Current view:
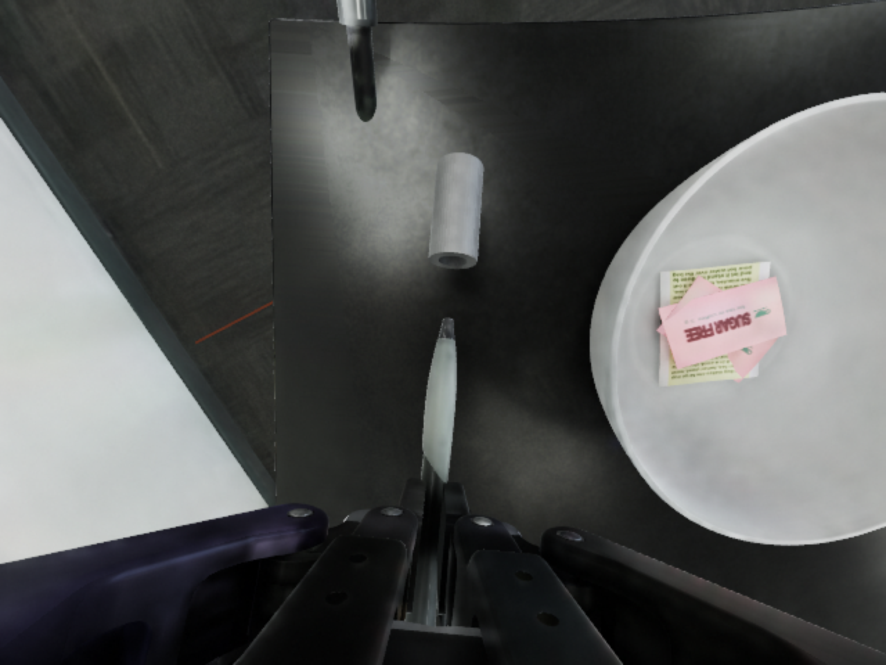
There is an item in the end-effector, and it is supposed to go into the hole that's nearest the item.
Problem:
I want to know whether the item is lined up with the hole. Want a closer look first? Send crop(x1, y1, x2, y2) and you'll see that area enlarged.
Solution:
crop(360, 190, 580, 410)
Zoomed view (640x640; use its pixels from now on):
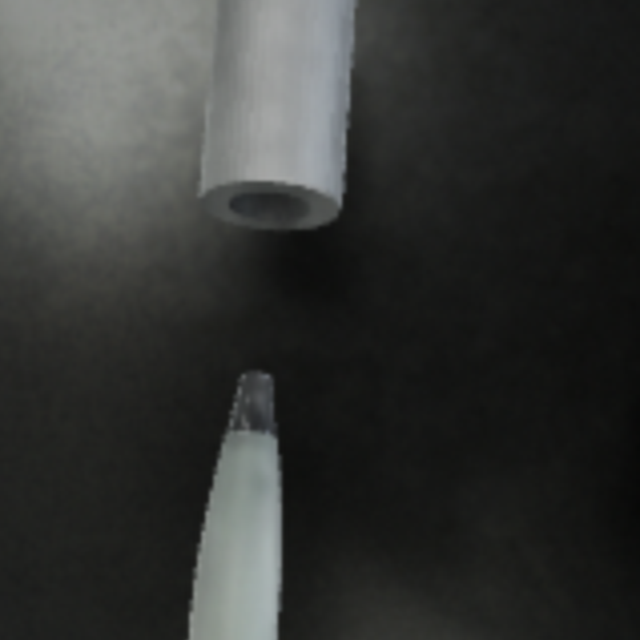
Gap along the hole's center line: 21.1 mm
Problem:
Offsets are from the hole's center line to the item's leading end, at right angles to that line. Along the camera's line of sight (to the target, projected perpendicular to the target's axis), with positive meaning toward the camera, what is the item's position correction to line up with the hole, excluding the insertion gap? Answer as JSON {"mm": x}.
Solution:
{"mm": 5.7}
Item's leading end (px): [257, 375]
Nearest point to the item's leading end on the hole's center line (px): [257, 367]
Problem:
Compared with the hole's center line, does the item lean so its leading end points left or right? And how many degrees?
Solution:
Right, 1°
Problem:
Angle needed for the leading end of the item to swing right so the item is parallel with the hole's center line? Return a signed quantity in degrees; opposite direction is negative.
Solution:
-1
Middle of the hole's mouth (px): [269, 207]
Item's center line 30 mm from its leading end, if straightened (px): [239, 606]
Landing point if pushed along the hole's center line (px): [268, 221]
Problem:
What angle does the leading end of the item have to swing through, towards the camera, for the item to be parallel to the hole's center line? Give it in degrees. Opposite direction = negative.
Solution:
6
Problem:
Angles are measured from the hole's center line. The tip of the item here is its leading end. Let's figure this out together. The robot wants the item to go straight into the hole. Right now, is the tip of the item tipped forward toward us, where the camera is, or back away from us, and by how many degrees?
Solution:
Back away from us, 6 degrees.
